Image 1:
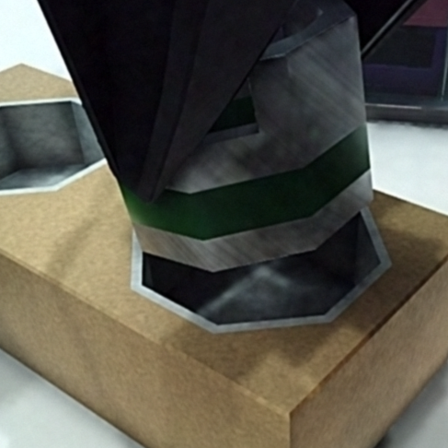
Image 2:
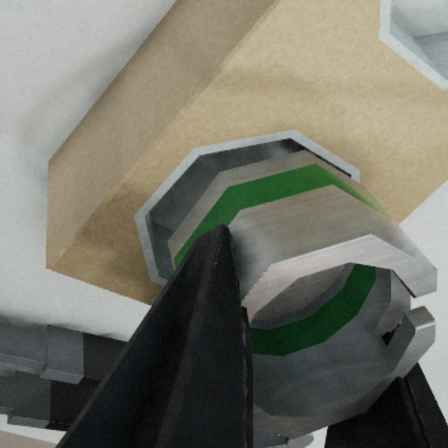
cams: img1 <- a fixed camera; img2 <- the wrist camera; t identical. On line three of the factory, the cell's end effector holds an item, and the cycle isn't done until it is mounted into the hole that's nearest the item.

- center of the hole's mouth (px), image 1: (257, 245)
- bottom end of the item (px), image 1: (252, 205)
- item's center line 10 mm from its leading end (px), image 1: (241, 153)
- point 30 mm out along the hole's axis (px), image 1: (250, 86)
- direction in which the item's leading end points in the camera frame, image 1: [0.19, 0.75, 0.64]
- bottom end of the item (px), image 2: (273, 245)
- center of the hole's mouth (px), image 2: (253, 226)
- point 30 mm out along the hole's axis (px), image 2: (288, 338)
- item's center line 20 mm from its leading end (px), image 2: (308, 307)
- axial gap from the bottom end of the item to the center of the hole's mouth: 7 mm
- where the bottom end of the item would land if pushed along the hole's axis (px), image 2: (265, 222)
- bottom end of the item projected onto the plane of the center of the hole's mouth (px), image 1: (254, 237)
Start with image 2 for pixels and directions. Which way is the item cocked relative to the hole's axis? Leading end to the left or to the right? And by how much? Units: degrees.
7° left
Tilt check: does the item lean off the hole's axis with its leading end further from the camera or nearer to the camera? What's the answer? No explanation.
further
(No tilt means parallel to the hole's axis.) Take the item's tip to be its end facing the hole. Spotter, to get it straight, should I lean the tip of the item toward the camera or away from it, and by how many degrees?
Toward the camera, 8°
